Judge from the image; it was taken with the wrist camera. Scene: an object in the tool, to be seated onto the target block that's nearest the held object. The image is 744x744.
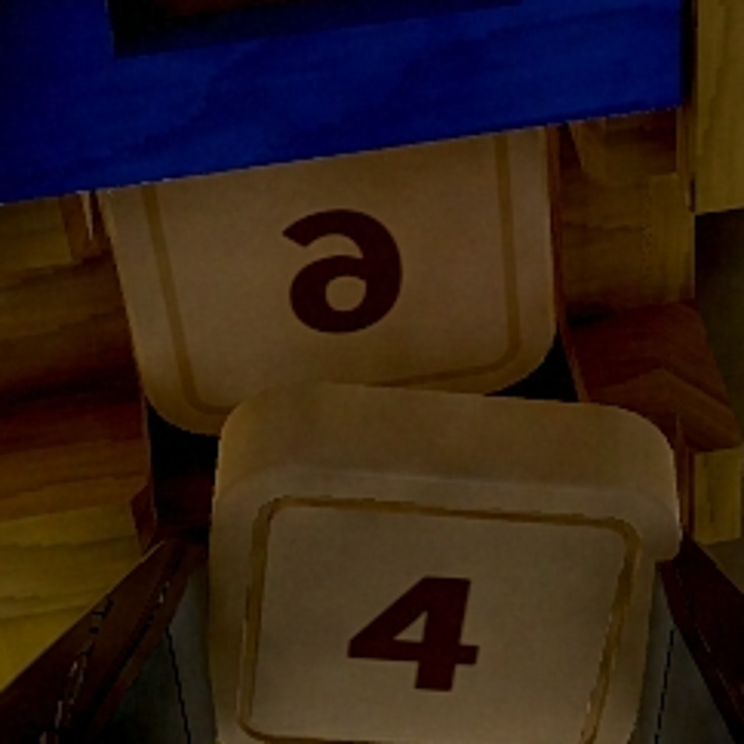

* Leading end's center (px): (434, 545)
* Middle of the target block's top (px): (340, 270)
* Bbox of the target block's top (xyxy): [83, 68, 562, 454]
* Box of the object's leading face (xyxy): [203, 368, 687, 697]
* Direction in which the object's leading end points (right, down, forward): [-0.05, -0.65, 0.76]
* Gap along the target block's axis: 14.6 mm
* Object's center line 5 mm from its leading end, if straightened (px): (446, 604)
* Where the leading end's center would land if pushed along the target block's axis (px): (403, 386)
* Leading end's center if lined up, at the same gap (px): (369, 430)
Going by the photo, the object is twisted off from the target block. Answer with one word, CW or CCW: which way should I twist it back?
CCW
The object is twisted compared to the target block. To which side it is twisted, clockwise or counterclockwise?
Clockwise
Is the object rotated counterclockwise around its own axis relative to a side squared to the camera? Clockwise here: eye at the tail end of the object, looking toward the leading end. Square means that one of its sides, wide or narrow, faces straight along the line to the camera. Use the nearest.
No
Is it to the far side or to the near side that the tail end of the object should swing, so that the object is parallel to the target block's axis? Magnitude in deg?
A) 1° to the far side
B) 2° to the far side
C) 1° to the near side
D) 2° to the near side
B
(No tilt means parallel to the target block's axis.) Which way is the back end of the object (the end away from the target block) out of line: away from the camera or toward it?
Toward it
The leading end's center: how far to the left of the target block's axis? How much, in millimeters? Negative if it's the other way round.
-2.7
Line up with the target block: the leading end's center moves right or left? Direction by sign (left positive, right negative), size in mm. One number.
2.7
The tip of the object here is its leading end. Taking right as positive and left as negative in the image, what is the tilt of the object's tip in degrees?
9°
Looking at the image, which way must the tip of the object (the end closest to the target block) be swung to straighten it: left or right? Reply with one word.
left
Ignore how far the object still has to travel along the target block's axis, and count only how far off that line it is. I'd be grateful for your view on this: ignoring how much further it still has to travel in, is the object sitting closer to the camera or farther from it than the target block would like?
farther
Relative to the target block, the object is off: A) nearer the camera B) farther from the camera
B
